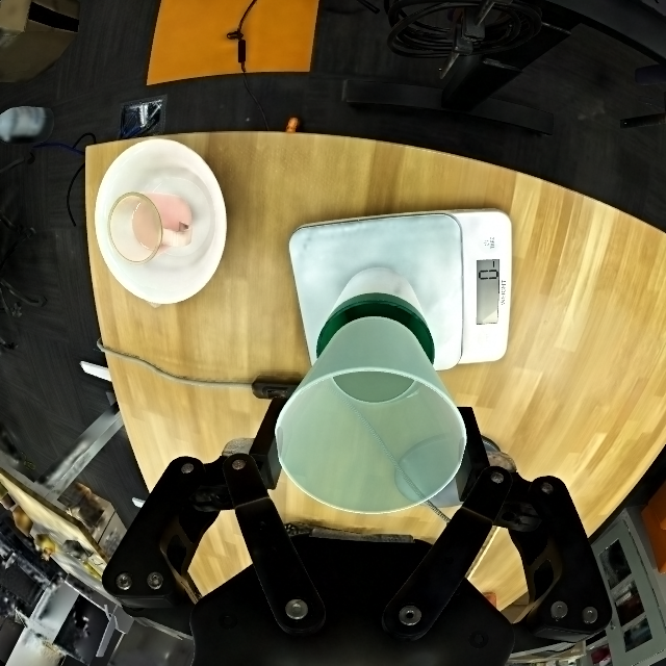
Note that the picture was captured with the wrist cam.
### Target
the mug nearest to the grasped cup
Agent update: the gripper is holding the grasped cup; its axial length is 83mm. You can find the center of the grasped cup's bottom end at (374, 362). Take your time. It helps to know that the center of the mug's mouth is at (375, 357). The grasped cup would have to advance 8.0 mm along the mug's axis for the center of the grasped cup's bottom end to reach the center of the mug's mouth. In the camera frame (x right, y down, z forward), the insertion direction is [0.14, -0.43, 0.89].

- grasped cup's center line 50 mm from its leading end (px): (371, 408)
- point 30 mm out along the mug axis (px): (373, 383)
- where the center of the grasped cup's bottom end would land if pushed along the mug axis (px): (374, 355)
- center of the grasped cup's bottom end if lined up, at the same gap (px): (374, 363)
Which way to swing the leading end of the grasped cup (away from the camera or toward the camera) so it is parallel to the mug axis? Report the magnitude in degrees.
toward, 4 degrees
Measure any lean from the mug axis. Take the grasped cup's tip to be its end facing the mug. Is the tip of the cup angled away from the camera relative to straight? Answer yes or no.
yes
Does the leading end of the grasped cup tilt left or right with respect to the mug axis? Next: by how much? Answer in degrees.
left, 1 degree
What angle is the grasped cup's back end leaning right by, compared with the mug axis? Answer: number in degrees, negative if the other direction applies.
1
